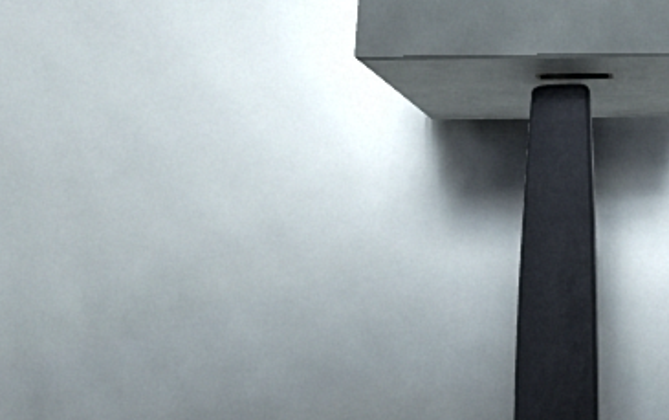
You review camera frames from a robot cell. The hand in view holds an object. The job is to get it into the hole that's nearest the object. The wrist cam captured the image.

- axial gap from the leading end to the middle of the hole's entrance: 1 mm
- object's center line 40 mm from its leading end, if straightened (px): [558, 336]

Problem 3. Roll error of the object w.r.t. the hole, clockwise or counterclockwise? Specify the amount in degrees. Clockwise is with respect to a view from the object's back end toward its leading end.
counterclockwise, 5°
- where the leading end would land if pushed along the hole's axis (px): [561, 76]
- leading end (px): [561, 84]

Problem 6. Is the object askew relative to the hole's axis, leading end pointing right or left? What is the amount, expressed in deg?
0°

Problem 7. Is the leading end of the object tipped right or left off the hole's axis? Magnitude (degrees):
0°
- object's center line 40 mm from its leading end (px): [556, 337]
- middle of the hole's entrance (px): [574, 76]

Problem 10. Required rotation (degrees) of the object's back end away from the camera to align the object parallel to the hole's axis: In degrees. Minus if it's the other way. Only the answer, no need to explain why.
+4

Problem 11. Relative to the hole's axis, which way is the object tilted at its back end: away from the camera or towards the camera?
towards

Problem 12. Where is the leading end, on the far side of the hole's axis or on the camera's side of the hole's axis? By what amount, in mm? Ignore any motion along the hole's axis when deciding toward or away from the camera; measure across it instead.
0 mm

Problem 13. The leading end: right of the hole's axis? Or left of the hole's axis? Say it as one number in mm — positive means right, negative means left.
-2
